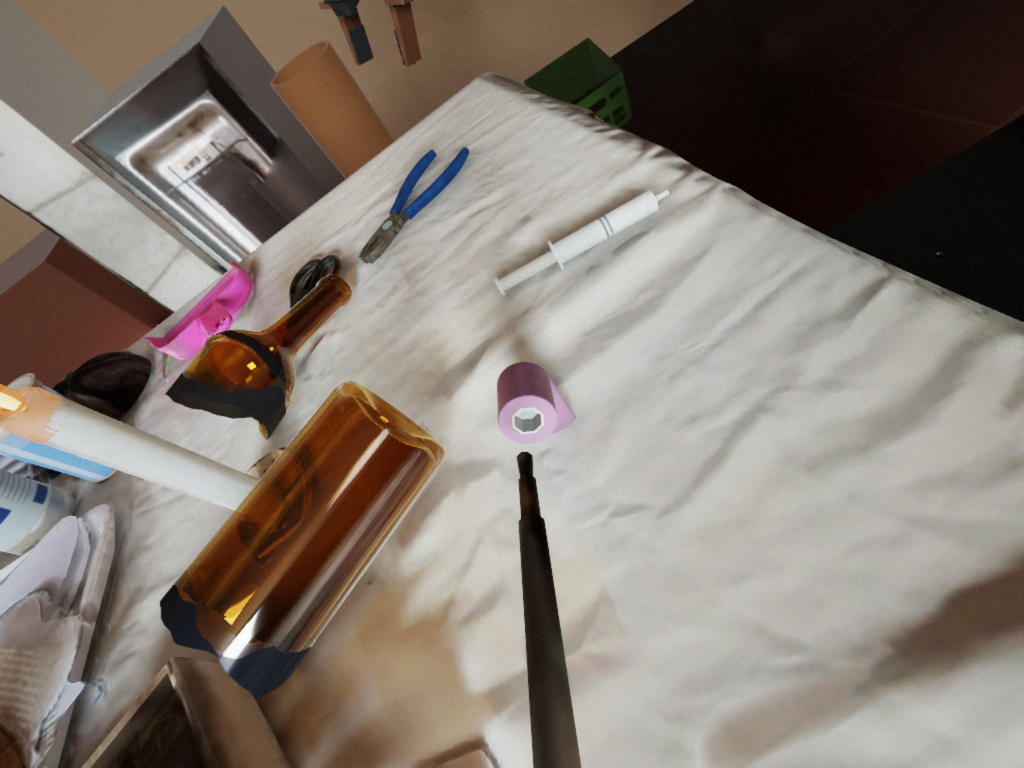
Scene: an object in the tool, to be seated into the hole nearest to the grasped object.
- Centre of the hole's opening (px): (527, 420)
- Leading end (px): (524, 457)
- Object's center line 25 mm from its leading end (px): (527, 489)
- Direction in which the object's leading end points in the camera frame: [-0.02, -0.31, 0.95]
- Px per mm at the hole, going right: 2.2
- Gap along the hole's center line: 25.4 mm
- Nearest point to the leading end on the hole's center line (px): (532, 456)
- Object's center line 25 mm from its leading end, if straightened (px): (529, 501)
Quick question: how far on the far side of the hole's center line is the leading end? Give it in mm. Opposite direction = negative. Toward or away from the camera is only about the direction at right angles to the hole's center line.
0.0
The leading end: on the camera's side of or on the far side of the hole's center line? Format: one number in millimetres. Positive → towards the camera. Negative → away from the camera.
0.0
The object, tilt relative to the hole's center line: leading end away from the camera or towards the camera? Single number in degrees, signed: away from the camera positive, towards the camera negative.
+13
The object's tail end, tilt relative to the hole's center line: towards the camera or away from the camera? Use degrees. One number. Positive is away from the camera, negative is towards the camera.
-13
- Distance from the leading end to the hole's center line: 3.2 mm
